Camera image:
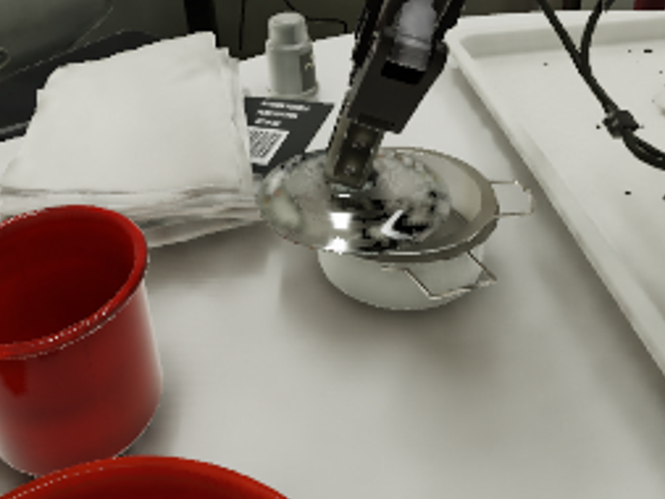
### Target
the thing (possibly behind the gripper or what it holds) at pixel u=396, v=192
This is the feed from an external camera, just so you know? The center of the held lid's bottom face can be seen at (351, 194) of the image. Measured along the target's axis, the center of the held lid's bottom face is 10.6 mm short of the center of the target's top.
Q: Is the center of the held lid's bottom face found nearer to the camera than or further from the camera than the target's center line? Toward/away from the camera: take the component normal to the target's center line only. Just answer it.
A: nearer
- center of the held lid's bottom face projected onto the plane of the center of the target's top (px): (352, 211)
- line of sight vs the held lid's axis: 56.1°
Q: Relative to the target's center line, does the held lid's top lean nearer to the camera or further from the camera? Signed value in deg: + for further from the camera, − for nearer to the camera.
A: 0.3
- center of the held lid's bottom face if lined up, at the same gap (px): (396, 175)
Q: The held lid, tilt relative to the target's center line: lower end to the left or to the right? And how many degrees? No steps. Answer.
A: left, 0.7°
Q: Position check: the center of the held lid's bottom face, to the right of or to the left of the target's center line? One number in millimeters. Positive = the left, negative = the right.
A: 23.0
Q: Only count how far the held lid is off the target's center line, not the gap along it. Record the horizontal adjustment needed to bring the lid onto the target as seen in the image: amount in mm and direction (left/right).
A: 23.0 mm right
